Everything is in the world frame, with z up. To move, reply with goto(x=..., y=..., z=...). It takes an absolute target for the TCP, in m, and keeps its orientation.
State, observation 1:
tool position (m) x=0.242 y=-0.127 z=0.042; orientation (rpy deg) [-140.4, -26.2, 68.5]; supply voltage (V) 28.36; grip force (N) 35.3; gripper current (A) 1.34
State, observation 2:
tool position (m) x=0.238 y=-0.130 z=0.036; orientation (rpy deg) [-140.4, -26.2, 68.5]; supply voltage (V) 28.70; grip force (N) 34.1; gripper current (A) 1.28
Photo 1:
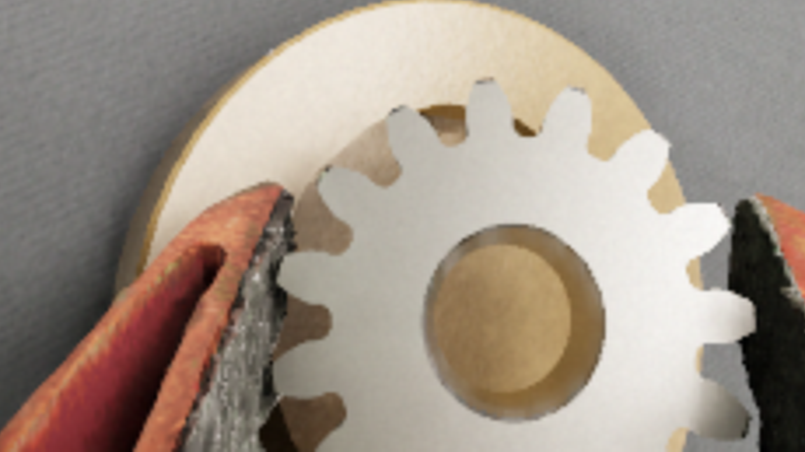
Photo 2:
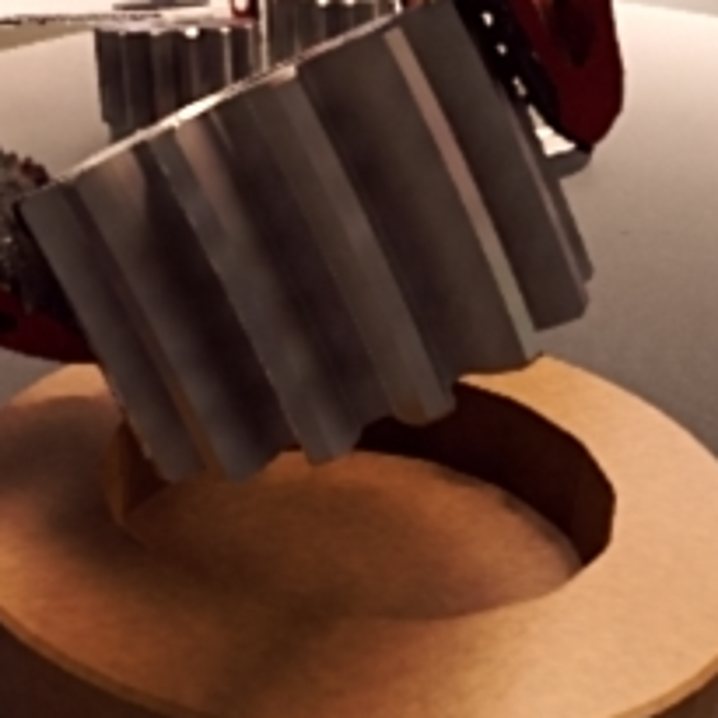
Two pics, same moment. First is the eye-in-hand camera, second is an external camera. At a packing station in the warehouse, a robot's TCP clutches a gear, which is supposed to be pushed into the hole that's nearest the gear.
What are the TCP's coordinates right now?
x=0.238 y=-0.130 z=0.036

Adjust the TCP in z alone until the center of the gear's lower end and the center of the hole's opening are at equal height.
goto(x=0.238, y=-0.130, z=0.025)

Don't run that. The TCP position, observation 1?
x=0.242 y=-0.127 z=0.042
